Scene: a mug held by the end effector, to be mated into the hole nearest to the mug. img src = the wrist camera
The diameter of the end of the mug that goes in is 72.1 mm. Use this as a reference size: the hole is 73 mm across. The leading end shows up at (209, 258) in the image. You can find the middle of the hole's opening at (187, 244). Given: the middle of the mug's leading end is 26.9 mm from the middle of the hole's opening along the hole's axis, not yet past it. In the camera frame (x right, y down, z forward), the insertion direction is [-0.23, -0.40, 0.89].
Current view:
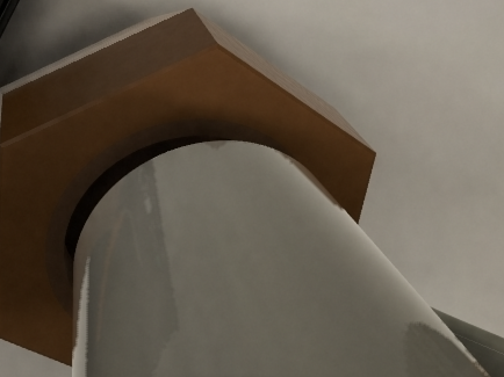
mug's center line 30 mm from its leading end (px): (239, 339)
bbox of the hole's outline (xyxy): [64, 136, 301, 339]
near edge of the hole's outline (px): (150, 144)
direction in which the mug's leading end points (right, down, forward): [-0.23, -0.41, 0.88]
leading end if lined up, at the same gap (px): (207, 302)
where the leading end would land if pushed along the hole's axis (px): (188, 204)

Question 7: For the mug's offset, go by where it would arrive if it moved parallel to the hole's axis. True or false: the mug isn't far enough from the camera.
True

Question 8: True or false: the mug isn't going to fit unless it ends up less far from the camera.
False

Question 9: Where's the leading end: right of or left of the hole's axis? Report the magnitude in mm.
right, 4.4 mm

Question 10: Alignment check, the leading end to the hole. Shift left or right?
left
